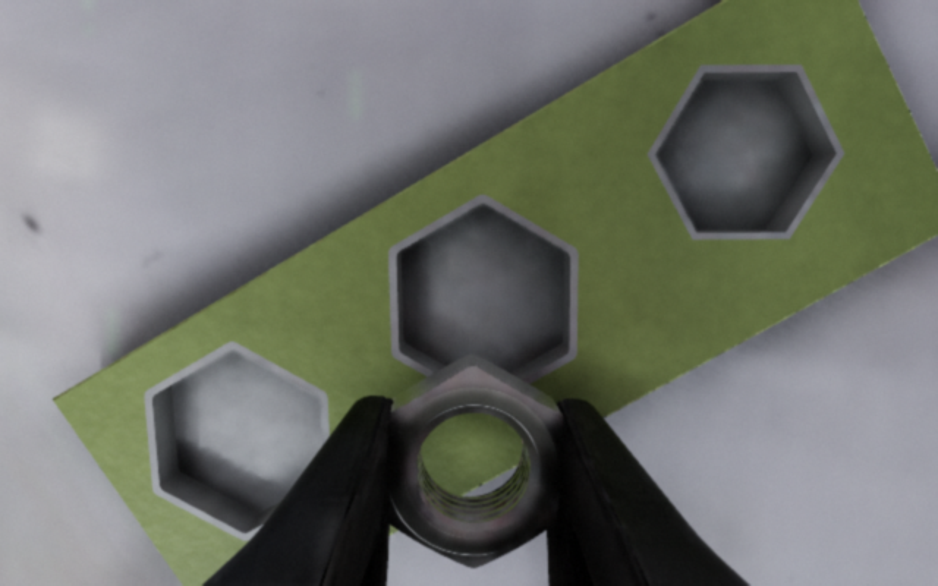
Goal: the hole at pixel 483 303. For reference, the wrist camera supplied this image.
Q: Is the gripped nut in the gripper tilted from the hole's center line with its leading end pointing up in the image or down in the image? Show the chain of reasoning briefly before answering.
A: Leading end at (471, 443)
10 mm back along its center line: (473, 466)
If it were straight, that would be at (471, 472)
The difference has a component of 5.9 px up in the image
At about 7.31 px/mm, that's 5.9 / 7.31 = 0.8 mm
Its back end leans asin(0.8 / 10) = 5° that way, so its leading end points down in the image
=> down
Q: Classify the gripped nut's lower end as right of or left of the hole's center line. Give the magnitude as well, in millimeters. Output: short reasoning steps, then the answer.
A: Leading end at (471, 443), hole at (483, 303)
Gap along the axis ≈ 13.1 mm
Pushed straight in, it lands at (471, 413)
Its miss has a component of 12.0 px left
Scale that way ≈ 6.18 px/mm
Offset = 12.0 / 6.18 = 1.9 mm
=> 1.9 mm left
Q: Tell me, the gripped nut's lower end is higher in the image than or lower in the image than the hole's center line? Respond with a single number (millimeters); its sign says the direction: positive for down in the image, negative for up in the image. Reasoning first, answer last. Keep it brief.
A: Leading end at (471, 443), hole at (483, 303)
Gap along the axis ≈ 13.1 mm
Pushed straight in, it lands at (471, 413)
Its miss has a component of 109.7 px down in the image
Scale that way ≈ 6.01 px/mm
Offset = 109.7 / 6.01 = 18.3 mm
=> 18.3
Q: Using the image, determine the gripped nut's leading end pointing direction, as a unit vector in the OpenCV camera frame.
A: [-0.01, -0.07, 1.00]
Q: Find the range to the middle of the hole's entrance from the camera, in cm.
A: 10.7 cm
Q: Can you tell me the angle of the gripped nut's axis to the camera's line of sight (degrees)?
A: 17
